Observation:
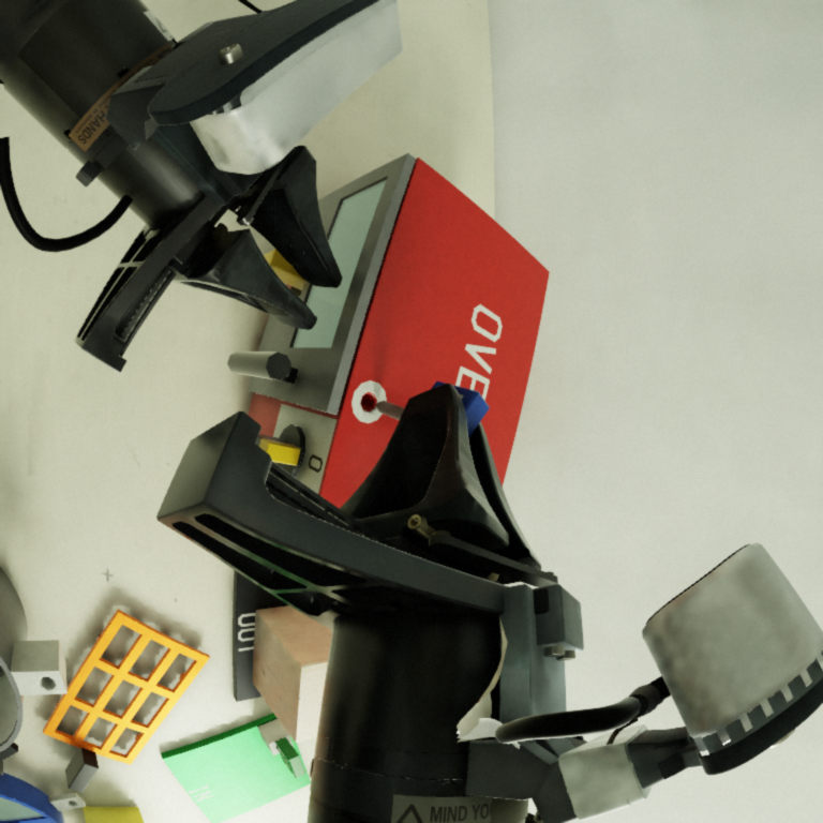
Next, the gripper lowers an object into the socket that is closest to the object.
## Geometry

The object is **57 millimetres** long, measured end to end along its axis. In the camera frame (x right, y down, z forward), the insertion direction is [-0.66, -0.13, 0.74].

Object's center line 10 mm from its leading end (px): (389, 409)
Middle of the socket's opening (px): (369, 402)
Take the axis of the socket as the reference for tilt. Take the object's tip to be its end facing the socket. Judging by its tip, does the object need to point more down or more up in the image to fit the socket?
down
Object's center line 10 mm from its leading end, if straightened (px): (390, 407)
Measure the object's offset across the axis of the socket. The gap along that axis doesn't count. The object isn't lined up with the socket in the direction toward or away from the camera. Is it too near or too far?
Too far
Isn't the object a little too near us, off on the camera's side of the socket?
No
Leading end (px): (377, 404)
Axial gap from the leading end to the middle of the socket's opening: 2 mm
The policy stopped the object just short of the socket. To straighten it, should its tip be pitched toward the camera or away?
Its tip should be pitched toward the camera.
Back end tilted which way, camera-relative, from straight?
Toward the camera.
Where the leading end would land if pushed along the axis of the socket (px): (375, 404)
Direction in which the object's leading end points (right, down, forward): [-0.60, -0.22, 0.77]
